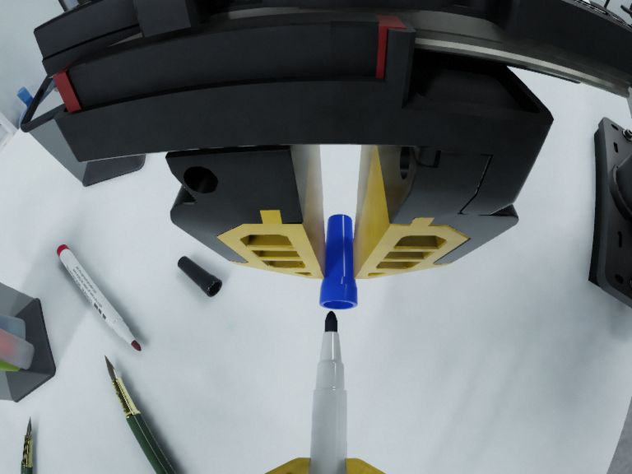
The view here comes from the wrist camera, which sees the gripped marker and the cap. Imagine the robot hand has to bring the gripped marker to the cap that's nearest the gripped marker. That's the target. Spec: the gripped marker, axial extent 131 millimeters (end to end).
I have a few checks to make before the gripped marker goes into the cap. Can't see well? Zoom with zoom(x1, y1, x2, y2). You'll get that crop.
zoom(270, 290, 370, 390)
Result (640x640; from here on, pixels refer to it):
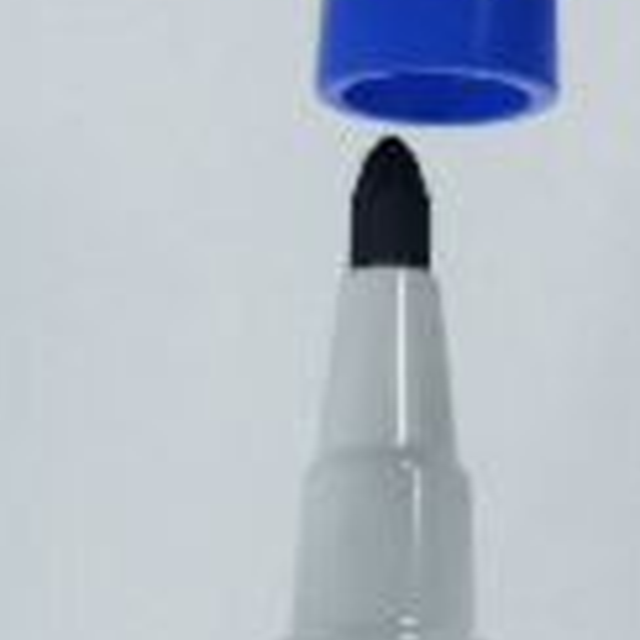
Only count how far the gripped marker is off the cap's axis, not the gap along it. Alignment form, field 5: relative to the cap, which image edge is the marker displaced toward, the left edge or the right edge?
Left edge
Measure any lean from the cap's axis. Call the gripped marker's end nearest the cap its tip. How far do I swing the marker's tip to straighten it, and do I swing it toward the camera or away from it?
9°, toward the camera
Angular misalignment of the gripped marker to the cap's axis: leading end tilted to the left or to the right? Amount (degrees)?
Left, 1 deg
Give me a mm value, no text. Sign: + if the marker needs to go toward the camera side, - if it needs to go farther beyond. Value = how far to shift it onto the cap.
2
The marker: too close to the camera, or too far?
Too far
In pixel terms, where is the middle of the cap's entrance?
(436, 99)
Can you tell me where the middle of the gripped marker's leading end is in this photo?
(391, 137)
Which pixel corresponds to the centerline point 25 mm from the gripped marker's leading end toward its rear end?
(384, 570)
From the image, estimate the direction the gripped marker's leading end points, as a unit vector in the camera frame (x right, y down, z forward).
[0.03, -0.82, 0.57]
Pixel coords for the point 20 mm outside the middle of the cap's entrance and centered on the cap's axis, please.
(426, 454)
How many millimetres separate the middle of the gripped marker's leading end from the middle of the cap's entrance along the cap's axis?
2 mm
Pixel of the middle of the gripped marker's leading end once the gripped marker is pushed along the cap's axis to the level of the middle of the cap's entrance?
(392, 108)
